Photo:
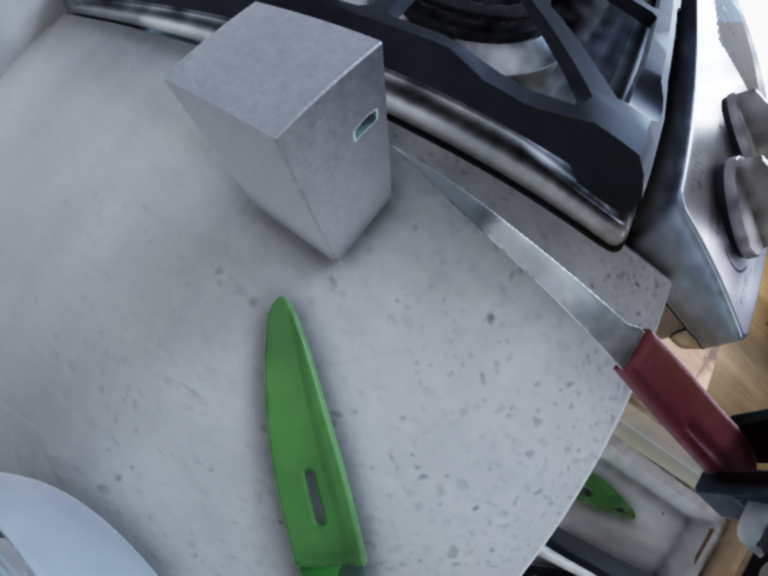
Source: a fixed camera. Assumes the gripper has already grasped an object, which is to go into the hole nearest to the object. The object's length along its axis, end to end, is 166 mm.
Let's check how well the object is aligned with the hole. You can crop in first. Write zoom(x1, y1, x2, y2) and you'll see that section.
zoom(320, 20, 550, 250)
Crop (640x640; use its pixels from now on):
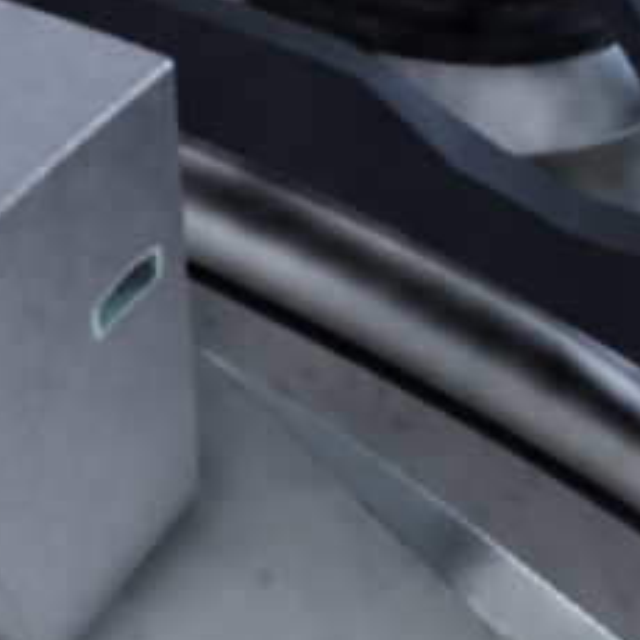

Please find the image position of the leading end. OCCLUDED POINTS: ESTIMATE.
(198, 349)

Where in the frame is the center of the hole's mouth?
(127, 289)

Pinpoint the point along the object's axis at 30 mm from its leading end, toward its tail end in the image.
(479, 565)

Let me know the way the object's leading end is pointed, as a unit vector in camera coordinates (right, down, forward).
[-0.76, -0.64, 0.09]

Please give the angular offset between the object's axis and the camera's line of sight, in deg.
72 degrees

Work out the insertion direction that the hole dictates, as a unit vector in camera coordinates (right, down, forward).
[-0.80, -0.57, 0.19]

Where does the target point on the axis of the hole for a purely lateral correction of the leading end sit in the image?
(234, 347)

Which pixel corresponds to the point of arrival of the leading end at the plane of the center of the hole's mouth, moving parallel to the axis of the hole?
(86, 288)

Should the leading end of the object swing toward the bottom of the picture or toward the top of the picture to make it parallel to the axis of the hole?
Down

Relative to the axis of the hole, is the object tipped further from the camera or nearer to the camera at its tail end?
Further

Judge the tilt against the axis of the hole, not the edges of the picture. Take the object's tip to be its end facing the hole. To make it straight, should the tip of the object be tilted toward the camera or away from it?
The tip should be tilted 3° away from the camera.

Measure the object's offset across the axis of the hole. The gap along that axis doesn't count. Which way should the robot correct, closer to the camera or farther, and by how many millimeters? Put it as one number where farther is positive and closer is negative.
+7 mm

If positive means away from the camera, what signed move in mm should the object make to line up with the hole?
+7 mm
